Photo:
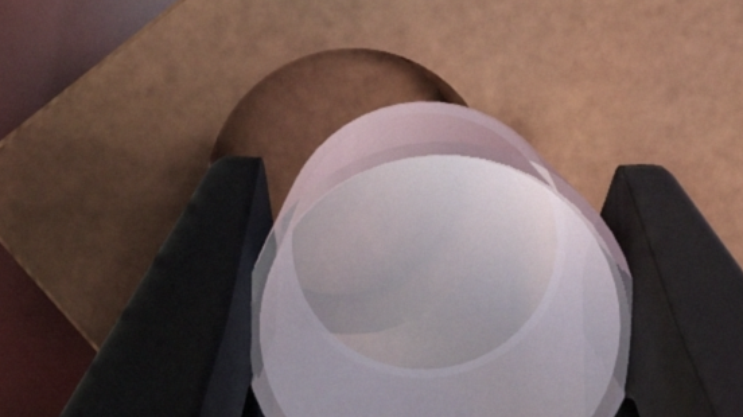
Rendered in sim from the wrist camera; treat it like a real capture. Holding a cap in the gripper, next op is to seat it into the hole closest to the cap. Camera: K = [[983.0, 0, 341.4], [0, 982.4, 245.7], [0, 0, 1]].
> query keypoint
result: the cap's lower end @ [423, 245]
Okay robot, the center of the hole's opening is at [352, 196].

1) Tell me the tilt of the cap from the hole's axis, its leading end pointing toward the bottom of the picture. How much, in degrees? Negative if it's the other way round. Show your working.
Leading end at [423, 245]
20 mm back along its center line: [435, 317]
If it were straight, that would be at [467, 312]
The difference has a component of 4.9 px toward the bottom of the picture
At about 14.16 px/mm, that's 4.9 / 14.16 = 0.3 mm
Its tail end leans asin(0.3 / 20) = 1° that way, so its leading end points toward the top of the picture
Answer: -1
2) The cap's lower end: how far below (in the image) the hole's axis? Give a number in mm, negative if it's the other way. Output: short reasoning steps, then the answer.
Leading end at [423, 245], hole at [352, 196]
Gap along the axis ≈ 12.0 mm
Pushed straight in, it lands at [405, 218]
Its miss has a component of 22.8 px toward the bottom of the picture
Scale that way ≈ 9.95 px/mm
Offset = 22.8 / 9.95 = 2.3 mm
Answer: 2.3
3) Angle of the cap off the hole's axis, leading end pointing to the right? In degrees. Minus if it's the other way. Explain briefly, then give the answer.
Leading end at [423, 245]
20 mm back along its center line: [435, 317]
If it were straight, that would be at [467, 312]
The difference has a component of 31.8 px to the left
At about 14.65 px/mm, that's 31.8 / 14.65 = 2.2 mm
Its tail end leans asin(2.2 / 20) = 6° that way, so its leading end points to the right
Answer: 6
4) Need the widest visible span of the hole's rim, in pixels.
291 px
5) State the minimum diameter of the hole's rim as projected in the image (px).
284 px
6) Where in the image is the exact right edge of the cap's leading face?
[568, 247]
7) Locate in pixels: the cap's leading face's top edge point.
[426, 101]
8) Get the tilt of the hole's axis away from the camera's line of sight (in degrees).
11 degrees
